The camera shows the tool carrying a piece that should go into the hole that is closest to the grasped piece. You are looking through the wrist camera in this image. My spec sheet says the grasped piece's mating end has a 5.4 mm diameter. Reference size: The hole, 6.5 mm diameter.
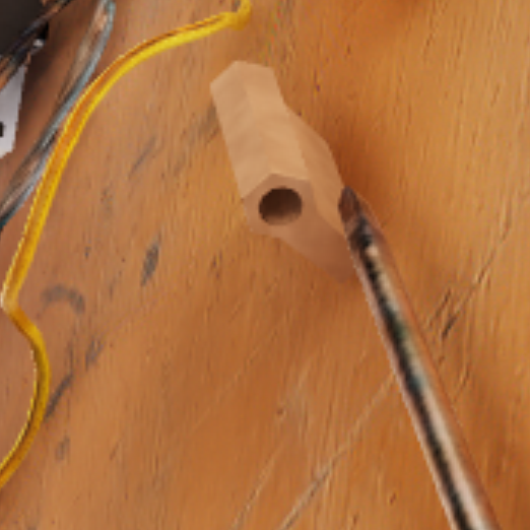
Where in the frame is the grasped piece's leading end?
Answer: [346, 188]
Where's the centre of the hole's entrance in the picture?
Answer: [280, 206]
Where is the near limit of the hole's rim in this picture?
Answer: [274, 188]
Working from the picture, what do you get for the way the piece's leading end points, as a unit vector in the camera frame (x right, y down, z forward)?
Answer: [-0.25, -0.57, 0.78]
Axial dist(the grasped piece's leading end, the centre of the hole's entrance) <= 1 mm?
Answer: yes
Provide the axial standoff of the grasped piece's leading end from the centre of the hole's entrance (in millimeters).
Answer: 0.5 mm
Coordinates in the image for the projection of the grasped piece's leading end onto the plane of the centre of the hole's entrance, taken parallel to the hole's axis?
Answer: [346, 186]
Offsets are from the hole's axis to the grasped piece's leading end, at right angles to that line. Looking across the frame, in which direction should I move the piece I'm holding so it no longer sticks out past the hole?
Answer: To the left.
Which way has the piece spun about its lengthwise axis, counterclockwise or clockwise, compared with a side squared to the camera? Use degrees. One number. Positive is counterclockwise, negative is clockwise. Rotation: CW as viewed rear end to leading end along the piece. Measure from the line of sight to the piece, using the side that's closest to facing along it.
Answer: 25
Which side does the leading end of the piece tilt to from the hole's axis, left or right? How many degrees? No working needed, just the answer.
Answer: 0°
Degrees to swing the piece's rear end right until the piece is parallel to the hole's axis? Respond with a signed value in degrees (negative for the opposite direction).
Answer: 0
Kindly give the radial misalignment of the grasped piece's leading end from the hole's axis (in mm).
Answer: 9.9 mm
